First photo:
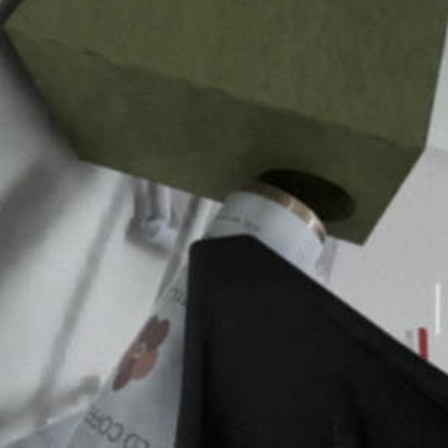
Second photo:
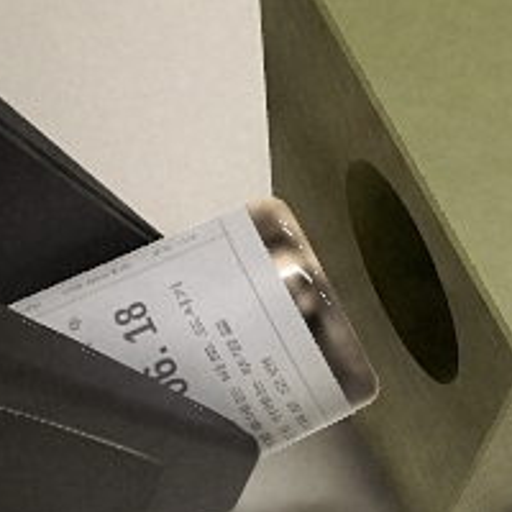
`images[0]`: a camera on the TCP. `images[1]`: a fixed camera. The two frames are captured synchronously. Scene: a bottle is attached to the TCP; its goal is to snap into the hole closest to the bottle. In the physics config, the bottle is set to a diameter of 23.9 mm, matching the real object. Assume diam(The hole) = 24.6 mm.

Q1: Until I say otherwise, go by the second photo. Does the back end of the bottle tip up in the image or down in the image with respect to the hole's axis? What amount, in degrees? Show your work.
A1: Leading end at (334, 295)
10 mm back along its center line: (246, 336)
If it were straight, that would be at (244, 330)
The difference has a component of 6.1 px down in the image
At about 10.01 px/mm, that's 6.1 / 10.01 = 0.6 mm
Its back end leans asin(0.6 / 10) = 3° that way, so its leading end points up in the image
So: 3 deg down

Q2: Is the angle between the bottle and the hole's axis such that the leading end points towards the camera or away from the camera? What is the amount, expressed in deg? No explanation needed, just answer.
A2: 11 deg towards

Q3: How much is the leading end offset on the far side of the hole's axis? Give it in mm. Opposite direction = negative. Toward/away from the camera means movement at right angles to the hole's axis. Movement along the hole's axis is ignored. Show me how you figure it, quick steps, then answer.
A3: The second photo: leading end at (334, 295), hole at (400, 276)
The first photo: leading end at (281, 211), hole at (304, 197)
Let g be the gap along the axis, d the offset away from the second photo's camera, and s the offset downward in the second photo
s ≈ -0.6 mm
In the second photo it looks 7.3 mm out along the axis: 0.96 g + 0.27 d = 7.3
In the first photo it looks -4.0 mm across the axis (right is positive): -0.93 d - 0.37 s = -4.0
Solving: g = 6.3 mm, d = 4.5 mm
So: 4.5
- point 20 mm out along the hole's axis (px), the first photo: (280, 277)
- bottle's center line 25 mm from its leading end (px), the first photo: (223, 310)
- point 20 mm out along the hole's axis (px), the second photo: (215, 348)
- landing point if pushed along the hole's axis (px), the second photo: (387, 275)
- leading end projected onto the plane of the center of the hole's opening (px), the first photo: (289, 188)

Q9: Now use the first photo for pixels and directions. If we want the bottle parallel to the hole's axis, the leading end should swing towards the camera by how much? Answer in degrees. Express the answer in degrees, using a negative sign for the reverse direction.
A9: 1

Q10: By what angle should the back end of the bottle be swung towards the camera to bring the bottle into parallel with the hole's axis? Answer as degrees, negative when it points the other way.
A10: -1

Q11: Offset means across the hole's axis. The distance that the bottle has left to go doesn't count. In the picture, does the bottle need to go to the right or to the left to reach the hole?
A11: It needs to go to the right.
